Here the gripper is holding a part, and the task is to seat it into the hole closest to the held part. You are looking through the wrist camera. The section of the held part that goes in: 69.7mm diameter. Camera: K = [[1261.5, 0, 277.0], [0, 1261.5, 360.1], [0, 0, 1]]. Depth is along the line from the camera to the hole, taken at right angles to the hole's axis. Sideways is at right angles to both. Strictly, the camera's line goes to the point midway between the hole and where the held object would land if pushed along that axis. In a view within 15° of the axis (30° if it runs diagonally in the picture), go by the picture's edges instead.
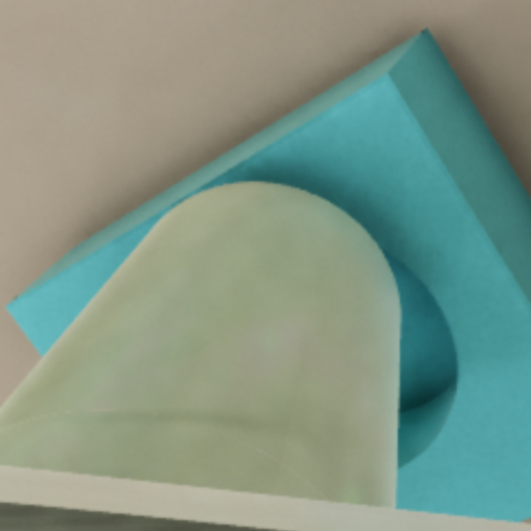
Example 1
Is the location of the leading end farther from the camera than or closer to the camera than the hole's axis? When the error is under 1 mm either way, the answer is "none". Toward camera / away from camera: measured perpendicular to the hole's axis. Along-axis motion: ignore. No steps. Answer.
closer

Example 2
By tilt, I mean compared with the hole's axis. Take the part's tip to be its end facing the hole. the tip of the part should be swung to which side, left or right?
right

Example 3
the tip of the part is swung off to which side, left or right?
left

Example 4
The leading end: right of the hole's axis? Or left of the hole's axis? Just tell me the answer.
left

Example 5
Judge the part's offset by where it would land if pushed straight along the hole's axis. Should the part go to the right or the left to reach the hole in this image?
The right

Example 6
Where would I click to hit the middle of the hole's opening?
[314, 359]

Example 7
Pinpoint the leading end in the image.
[265, 305]

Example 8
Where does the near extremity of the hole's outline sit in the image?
[390, 253]

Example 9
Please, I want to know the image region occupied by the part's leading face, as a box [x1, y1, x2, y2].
[135, 180, 399, 419]

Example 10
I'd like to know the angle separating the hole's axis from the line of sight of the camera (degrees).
32°

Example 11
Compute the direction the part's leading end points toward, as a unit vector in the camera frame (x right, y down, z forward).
[0.17, -0.50, 0.85]

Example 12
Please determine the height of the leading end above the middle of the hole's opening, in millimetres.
11.6 mm

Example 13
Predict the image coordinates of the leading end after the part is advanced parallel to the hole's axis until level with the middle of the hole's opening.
[280, 286]
